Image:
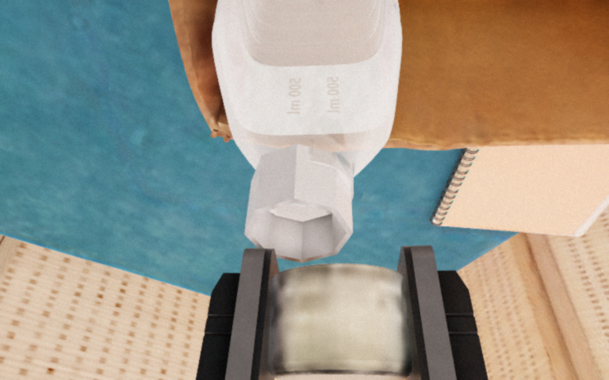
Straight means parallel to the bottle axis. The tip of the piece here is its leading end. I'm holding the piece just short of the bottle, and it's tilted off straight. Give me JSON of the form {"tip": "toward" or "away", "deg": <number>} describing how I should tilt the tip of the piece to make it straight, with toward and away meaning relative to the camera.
{"tip": "away", "deg": 16}
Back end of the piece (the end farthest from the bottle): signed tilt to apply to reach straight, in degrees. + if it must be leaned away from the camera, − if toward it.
-16°
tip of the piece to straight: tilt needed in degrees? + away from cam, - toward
+16°
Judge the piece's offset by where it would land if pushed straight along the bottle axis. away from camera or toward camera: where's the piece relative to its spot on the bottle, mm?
away from camera, 5.6 mm
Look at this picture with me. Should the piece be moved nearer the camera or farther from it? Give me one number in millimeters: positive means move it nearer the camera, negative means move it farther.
+5.6 mm
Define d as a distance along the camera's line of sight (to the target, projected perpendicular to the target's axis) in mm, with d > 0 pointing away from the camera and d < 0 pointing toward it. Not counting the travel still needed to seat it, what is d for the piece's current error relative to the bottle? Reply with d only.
5.6
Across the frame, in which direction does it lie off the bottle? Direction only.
right
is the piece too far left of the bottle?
no
